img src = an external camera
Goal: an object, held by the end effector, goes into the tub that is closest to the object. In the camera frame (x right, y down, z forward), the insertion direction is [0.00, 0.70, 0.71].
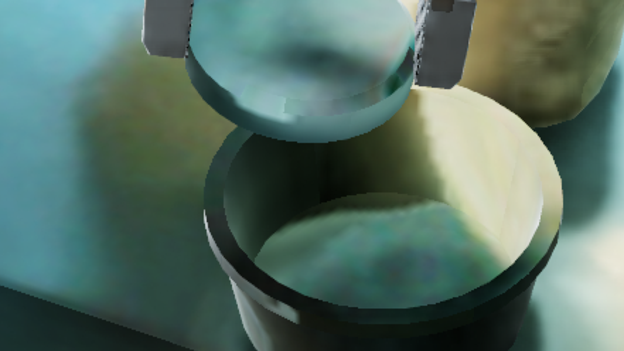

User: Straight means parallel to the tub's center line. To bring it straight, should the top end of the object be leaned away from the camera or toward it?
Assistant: Lean it 3 degrees away from the camera.

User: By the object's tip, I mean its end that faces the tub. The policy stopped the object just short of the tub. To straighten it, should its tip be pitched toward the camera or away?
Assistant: Its tip should be pitched toward the camera.

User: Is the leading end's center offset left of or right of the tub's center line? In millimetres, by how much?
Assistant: Left, 16.2 mm

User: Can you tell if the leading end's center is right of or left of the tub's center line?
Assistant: Left

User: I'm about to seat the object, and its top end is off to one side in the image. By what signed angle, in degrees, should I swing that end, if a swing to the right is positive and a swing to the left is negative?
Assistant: -7°

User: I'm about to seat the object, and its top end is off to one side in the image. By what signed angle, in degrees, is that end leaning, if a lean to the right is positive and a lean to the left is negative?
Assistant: 7°

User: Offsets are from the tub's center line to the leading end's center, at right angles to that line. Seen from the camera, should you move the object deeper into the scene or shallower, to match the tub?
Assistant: Shallower

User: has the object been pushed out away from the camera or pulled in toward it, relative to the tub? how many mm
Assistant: pushed out away from the camera, 1.0 mm

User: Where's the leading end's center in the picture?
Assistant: [298, 67]

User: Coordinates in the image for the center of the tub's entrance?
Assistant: [382, 192]

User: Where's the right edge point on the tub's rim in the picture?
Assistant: [542, 190]

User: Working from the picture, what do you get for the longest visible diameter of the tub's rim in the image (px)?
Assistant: 319 px

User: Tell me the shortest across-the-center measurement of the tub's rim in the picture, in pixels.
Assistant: 222 px

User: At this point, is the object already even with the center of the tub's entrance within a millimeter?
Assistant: No

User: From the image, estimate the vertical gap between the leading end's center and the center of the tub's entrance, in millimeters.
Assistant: 32.6 mm

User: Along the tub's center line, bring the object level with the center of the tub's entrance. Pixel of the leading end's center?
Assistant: [302, 190]

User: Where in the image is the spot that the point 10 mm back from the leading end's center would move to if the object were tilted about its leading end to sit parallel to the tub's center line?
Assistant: [297, 27]

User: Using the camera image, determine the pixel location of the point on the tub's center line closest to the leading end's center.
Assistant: [383, 70]

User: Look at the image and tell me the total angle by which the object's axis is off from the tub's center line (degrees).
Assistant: 8 deg
